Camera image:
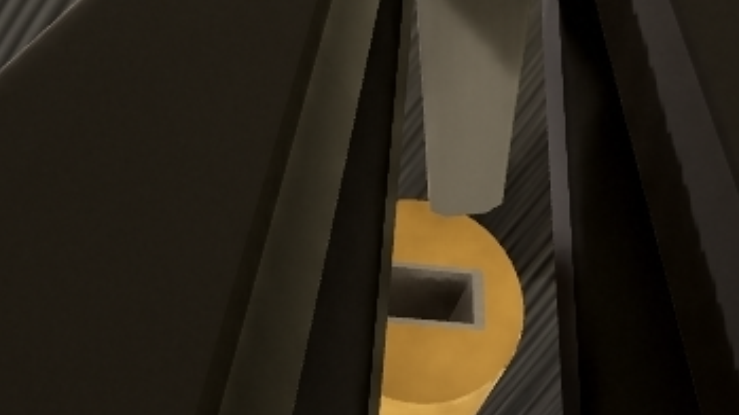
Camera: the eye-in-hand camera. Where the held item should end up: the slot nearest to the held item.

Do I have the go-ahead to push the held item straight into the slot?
Not yet. Tilt the held item's rear end 12° to the right and 5° away from the viewer, pivoting on its leading end. Roll it 7° clockwise, as seen from its rear end. Shift the held item 1.6 mm away from the viewer. Then guide it straight in.
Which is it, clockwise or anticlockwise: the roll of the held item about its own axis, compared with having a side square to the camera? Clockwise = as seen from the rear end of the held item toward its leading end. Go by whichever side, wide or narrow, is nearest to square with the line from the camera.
anticlockwise
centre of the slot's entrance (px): (419, 293)
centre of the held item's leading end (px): (465, 207)
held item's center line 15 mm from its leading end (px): (468, 123)
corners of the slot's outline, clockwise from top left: (366, 263), (472, 274), (473, 323), (363, 314)
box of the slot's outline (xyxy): [363, 263, 473, 323]
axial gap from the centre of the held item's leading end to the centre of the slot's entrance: 23.3 mm
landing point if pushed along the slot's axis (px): (419, 306)
